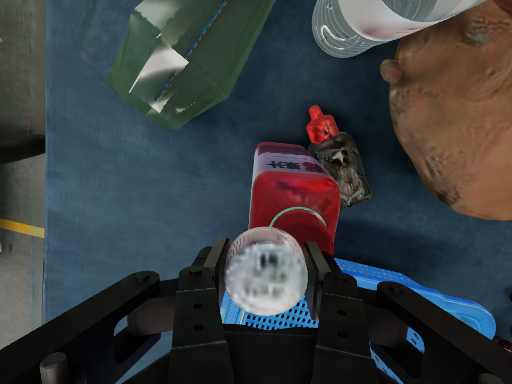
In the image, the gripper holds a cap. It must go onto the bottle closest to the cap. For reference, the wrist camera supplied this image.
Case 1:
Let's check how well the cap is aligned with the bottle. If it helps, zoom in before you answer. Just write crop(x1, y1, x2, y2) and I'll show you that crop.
crop(150, 120, 390, 360)
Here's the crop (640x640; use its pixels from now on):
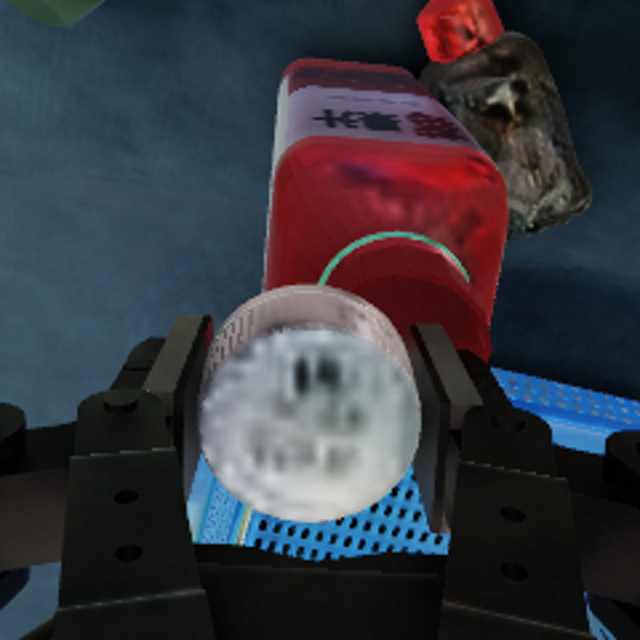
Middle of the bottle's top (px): (405, 349)
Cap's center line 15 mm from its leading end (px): (308, 424)
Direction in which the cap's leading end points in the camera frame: [0.02, -0.26, 0.97]
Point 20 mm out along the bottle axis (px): (421, 409)
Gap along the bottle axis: 0.6 cm
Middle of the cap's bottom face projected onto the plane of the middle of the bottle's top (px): (306, 364)
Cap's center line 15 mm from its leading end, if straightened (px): (308, 428)
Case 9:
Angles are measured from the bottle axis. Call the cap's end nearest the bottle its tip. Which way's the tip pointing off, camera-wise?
Away from the camera.
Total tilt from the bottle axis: 4 deg
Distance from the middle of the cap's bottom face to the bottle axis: 2.0 cm
